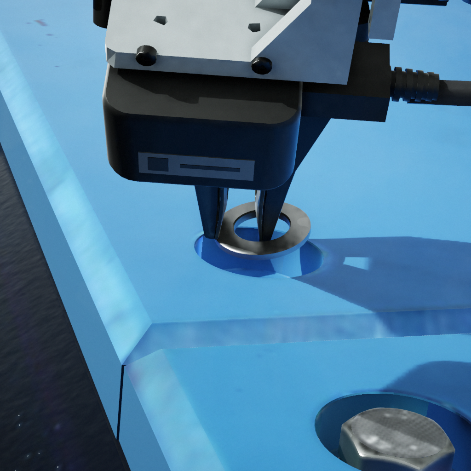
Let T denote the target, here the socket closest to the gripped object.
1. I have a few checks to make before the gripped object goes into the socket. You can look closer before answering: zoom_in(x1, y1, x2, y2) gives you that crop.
zoom_in(160, 130, 430, 400)
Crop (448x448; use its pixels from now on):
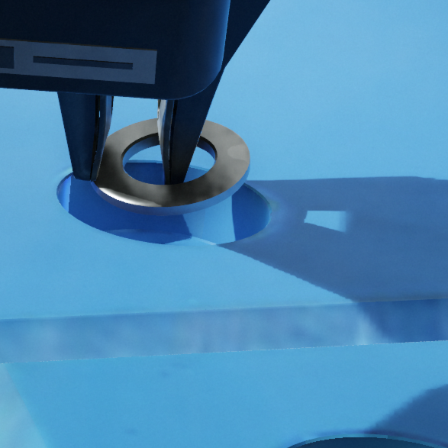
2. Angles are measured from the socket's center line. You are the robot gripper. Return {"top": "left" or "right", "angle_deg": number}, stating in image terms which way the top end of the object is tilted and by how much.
{"top": "left", "angle_deg": 9}
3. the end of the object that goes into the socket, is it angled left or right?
right
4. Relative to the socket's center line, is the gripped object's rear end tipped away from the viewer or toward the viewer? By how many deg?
13° toward
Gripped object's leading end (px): (169, 170)
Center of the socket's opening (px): (164, 200)
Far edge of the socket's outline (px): (168, 161)
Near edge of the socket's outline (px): (159, 243)
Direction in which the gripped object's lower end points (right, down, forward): [0.08, 0.83, 0.56]
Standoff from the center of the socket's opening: 6 mm
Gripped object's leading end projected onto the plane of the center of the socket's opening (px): (166, 201)
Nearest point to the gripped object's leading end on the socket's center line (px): (167, 168)
